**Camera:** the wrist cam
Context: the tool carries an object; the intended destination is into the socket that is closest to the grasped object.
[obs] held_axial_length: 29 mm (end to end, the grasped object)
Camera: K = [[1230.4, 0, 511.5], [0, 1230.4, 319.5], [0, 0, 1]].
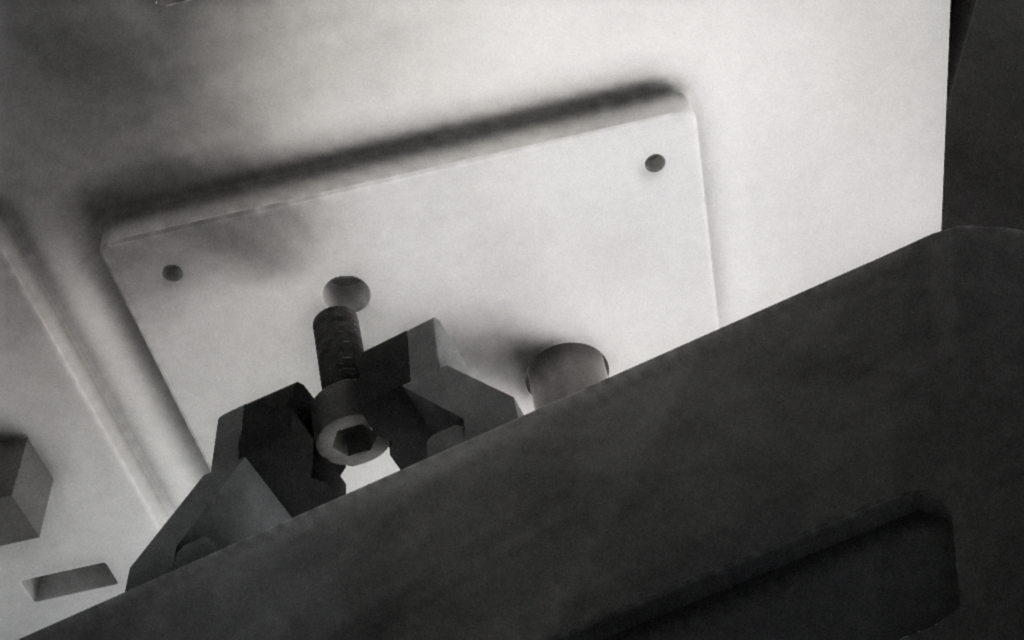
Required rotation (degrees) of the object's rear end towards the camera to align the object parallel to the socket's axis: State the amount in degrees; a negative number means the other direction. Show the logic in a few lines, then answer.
If it were straight, the object would be seen about 38° from end-on
It's seen about 44° from end-on
Its rear end leans 44 - 38 = 6° further from the camera, so its leading end points nearer to the camera
=> +6
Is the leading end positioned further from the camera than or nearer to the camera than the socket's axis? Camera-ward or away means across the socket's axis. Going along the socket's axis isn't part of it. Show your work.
Leading end at [335, 321], socket at [346, 295]
Gap along the axis ≈ 12.8 mm
Pushed straight in, it lands at [335, 279]
Its miss has a component of 16.0 px nearer to the camera
Scale that way ≈ 4.26 px/mm
Offset = 16.0 / 4.26 = 3.8 mm
=> Nearer
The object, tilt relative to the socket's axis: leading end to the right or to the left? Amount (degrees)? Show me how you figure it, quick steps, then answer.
Leading end at [335, 321]
20 mm back along its center line: [348, 403]
If it were straight, that would be at [336, 396]
The difference has a component of 12.4 px to the right
At about 6.04 px/mm, that's 12.4 / 6.04 = 2.1 mm
Its rear end leans asin(2.1 / 20) = 6° that way, so its leading end points to the left
=> Left, 6°
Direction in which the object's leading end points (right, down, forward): [-0.21, -0.68, 0.70]
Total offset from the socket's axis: 4.3 mm
